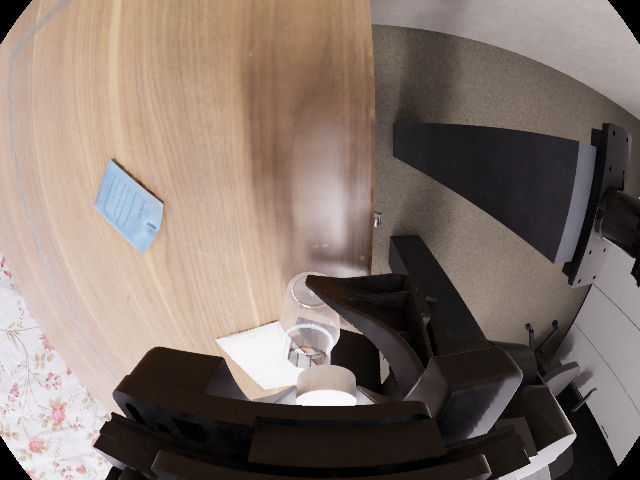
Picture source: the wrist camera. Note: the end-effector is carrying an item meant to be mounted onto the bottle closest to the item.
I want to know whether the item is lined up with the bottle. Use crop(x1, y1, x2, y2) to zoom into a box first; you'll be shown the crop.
crop(270, 320, 400, 450)
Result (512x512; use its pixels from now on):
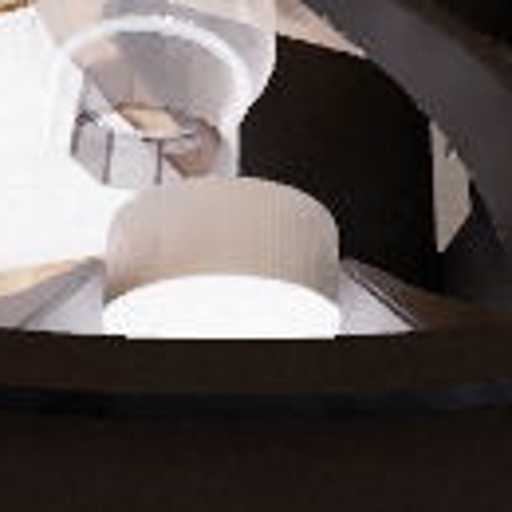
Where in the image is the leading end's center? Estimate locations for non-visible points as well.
[221, 238]
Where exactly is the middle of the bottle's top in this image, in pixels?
[142, 152]
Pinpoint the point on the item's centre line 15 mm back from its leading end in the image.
[221, 317]
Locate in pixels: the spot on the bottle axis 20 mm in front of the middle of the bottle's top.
[133, 248]
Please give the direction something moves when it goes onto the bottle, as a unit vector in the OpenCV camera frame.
[0.04, -0.43, 0.90]
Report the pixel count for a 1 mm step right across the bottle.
5.9
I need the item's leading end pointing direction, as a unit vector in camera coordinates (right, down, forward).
[0.02, -0.45, 0.89]
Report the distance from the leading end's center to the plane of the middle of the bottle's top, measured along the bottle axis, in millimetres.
14.4 mm
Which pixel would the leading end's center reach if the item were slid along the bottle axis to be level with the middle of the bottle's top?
[223, 171]
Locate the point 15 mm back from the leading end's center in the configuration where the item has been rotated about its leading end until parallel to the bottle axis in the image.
[220, 316]
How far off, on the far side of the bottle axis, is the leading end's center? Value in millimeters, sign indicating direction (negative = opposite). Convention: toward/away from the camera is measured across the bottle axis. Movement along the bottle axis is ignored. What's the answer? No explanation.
4.1
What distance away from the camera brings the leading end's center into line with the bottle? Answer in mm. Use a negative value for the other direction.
-4.1
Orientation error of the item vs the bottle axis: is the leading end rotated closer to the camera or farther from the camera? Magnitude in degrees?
closer, 2°
